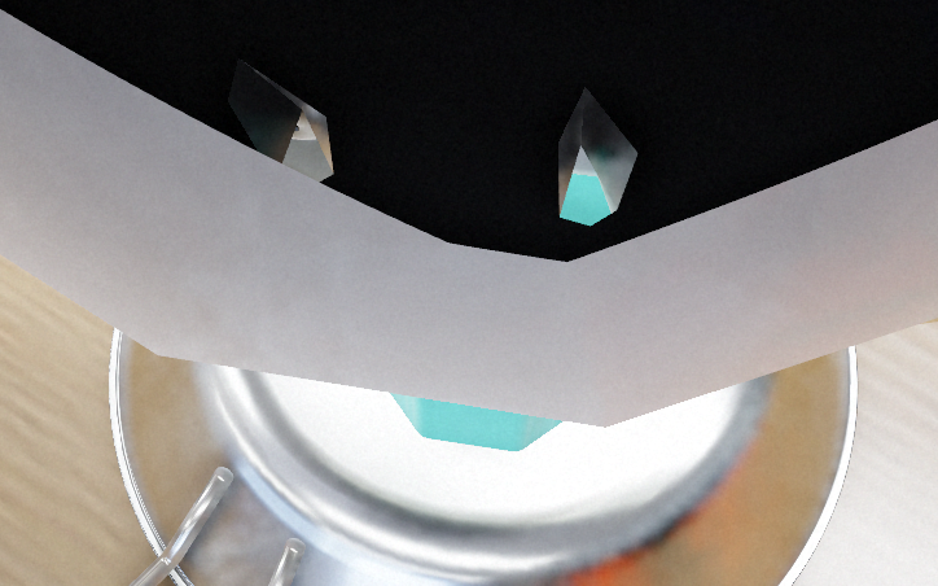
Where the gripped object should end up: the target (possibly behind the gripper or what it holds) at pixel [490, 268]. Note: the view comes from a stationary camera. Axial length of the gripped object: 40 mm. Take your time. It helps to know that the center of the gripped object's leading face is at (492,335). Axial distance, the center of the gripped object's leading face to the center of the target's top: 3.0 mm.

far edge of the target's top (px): (500,53)
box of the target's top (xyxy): [217, 54, 760, 541]
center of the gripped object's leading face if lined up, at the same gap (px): (490,260)
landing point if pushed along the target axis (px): (491,343)

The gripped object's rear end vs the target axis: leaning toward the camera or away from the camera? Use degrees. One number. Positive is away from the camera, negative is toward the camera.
0

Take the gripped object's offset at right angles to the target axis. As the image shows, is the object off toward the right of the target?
Yes

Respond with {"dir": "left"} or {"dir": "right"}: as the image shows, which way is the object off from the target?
{"dir": "right"}

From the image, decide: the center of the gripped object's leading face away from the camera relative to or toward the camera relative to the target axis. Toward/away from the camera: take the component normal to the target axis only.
toward

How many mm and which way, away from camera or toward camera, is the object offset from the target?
13.6 mm toward the camera.
